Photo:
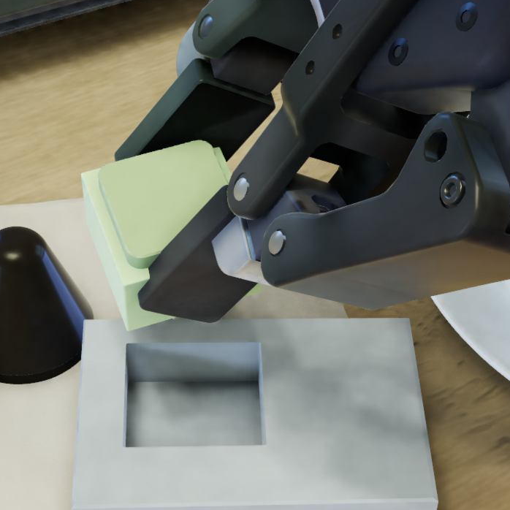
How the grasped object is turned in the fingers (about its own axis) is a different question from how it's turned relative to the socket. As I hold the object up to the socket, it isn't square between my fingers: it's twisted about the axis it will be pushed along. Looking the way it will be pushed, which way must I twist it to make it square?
Clockwise

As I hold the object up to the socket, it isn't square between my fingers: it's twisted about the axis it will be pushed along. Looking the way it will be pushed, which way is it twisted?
Counterclockwise

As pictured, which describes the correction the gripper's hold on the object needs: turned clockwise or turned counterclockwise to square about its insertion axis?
It needs to be turned clockwise.

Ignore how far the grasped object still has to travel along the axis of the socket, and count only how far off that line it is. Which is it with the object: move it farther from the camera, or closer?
Move it closer to the camera, 13 mm.

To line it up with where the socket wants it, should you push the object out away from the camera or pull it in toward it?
Pull in

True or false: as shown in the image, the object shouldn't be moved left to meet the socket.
True

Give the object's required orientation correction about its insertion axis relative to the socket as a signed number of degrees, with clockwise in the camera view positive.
18°

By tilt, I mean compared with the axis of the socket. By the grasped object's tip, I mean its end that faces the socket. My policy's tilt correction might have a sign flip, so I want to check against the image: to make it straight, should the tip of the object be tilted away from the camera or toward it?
The tip should be tilted toward the camera.
